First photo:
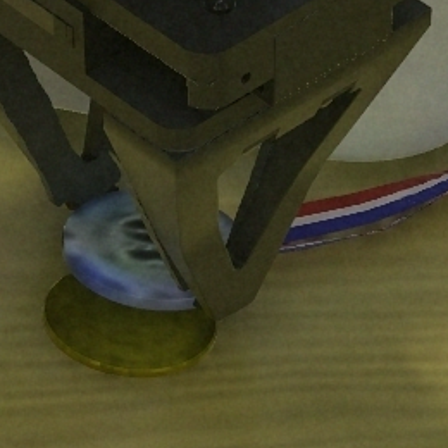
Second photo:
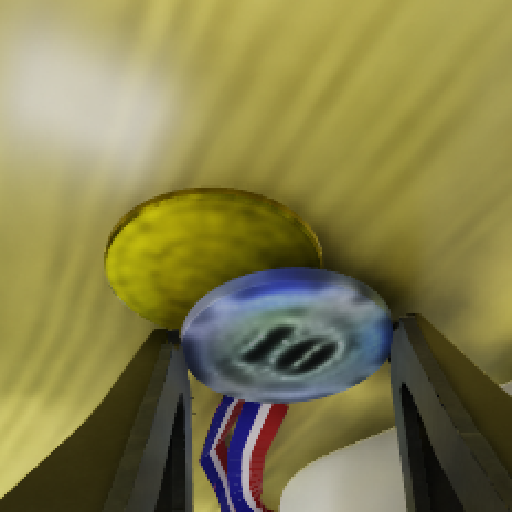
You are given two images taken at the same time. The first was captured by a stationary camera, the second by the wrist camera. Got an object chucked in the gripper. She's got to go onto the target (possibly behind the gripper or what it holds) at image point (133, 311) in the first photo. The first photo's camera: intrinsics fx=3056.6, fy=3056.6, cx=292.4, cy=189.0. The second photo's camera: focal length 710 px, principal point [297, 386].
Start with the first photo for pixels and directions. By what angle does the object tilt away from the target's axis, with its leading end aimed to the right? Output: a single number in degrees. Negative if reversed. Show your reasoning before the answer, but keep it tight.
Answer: Leading end at [154, 254]
10 mm back along its center line: [159, 216]
If it were straight, that would be at [160, 216]
The difference has a component of 1.1 px to the left
At about 4.73 px/mm, that's 1.1 / 4.73 = 0.2 mm
Its rear end leans asin(0.2 / 10) = 1° that way, so its leading end points to the right
Final answer: 1

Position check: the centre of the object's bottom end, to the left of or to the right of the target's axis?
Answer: Right

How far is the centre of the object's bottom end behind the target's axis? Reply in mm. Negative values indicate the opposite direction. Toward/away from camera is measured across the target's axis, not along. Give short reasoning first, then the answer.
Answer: The first photo: leading end at [154, 254], target at [133, 311]
The second photo: leading end at [287, 336], target at [220, 281]
Let g be the gap along the axis, d the offset away from the first photo's camera, and s the offset to the right in the first photo
s ≈ 2.6 mm
In the first photo it looks 12.6 mm out along the axis: 0.8 g + 0.6 d = 12.6
In the second photo it looks 12.5 mm across the axis (right is positive): 0.74 d - 0.67 s = 12.5
Solving: g = 1.3 mm, d = 19.2 mm
Final answer: 19.2
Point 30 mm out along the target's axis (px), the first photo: [151, 194]
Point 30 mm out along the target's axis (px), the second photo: [222, 438]
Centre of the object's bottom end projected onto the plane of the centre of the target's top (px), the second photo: [287, 330]
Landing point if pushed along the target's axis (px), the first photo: [153, 259]
